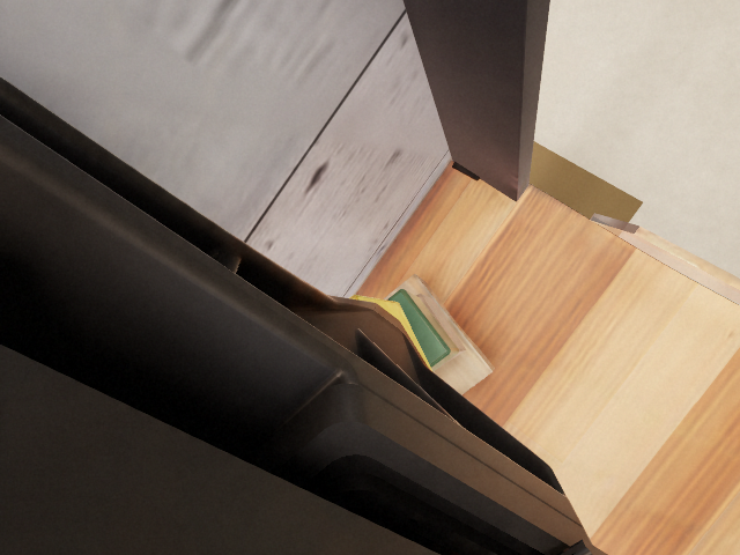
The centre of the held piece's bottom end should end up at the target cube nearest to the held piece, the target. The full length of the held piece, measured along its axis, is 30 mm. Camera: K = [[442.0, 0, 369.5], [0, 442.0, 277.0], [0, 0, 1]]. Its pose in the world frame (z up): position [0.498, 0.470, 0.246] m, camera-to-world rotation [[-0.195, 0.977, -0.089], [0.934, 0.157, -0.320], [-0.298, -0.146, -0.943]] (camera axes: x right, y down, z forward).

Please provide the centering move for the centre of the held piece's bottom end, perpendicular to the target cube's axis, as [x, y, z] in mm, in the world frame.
[-5.7, 0.7, 0.0]
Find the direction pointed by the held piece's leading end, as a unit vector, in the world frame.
[-0.05, 0.19, -0.98]
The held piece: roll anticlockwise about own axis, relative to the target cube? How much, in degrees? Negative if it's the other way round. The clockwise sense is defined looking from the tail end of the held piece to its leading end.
-9.2
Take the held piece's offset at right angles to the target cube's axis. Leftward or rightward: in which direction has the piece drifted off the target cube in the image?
Leftward
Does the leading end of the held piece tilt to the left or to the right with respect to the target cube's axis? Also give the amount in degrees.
11.2 degrees right
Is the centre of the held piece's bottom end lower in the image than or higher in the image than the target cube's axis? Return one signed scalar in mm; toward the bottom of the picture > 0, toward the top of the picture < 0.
5.5
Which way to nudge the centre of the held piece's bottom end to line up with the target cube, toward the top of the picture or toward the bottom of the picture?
up
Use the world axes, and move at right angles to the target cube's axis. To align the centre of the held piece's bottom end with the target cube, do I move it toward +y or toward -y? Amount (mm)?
0.7 mm +y
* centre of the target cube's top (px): [395, 342]
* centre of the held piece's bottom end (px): [383, 358]
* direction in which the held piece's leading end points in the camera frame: [0.48, 0.12, 0.87]
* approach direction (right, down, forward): [0.30, 0.15, 0.94]
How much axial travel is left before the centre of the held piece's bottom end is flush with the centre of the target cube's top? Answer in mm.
Hard to tell when looking along the axis: probably 6 to 23 mm. A look from the side would settle it.
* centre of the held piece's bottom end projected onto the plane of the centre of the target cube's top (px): [390, 357]
